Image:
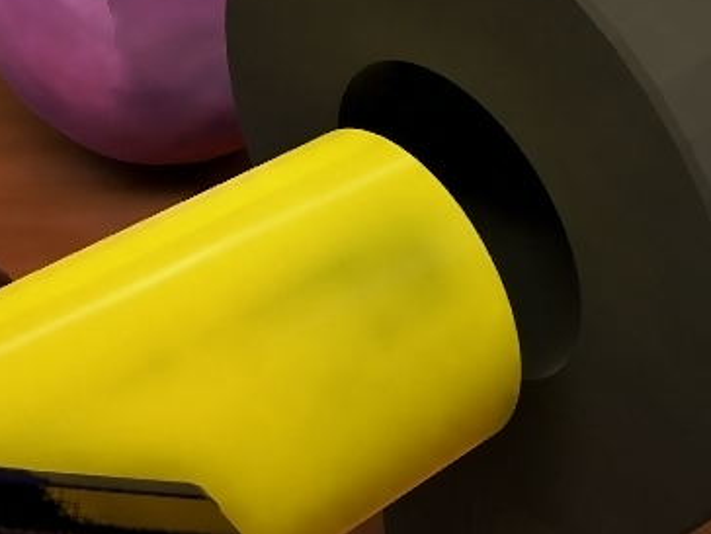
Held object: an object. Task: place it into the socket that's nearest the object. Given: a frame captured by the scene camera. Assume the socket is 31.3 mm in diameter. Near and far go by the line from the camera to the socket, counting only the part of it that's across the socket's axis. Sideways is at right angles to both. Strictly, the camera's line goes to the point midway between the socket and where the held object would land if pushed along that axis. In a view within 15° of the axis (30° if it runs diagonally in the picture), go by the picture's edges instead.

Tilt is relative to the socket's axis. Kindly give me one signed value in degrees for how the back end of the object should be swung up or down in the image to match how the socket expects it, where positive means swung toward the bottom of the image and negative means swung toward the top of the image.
+3°
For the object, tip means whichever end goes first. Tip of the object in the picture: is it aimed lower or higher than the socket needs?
lower
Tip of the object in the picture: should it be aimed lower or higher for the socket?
higher
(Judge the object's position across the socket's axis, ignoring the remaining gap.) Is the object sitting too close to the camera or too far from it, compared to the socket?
Too far
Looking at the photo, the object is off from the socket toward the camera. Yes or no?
No
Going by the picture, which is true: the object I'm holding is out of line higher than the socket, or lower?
lower
